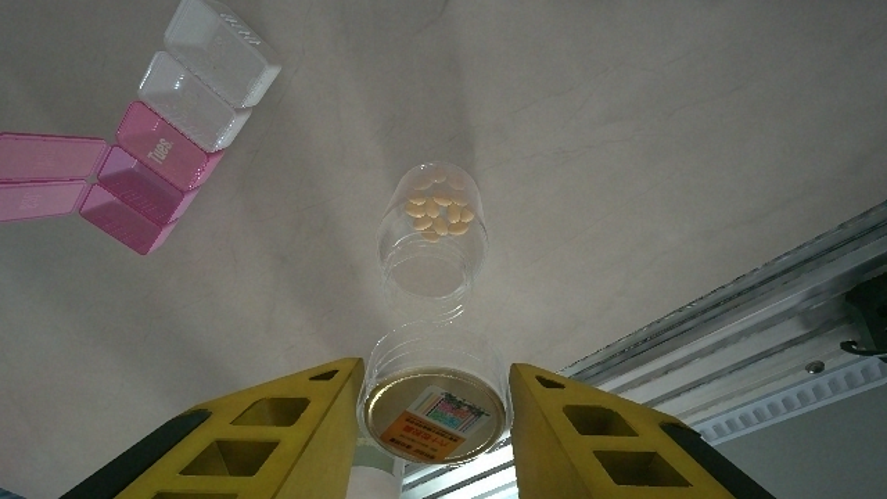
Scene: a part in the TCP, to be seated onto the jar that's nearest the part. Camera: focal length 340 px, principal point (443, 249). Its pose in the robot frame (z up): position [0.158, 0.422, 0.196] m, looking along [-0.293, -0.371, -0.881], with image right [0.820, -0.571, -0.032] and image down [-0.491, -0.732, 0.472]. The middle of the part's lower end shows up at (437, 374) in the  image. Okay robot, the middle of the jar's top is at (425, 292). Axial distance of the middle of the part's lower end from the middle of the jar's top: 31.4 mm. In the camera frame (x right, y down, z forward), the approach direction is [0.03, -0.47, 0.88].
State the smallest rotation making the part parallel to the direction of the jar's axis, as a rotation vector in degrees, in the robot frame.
[1, -1, 0]

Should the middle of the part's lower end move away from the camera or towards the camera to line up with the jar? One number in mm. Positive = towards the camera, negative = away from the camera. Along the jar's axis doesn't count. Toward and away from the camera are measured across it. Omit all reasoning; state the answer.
5.2

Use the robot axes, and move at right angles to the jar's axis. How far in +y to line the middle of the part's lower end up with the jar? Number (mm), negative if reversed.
7.9

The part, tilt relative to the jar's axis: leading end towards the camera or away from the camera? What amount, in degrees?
2° away
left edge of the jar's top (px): (378, 288)
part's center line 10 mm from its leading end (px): (435, 404)
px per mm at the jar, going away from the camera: 2.3
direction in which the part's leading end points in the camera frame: [0.03, -0.45, 0.89]
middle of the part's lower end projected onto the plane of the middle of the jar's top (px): (441, 305)
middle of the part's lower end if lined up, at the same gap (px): (416, 358)
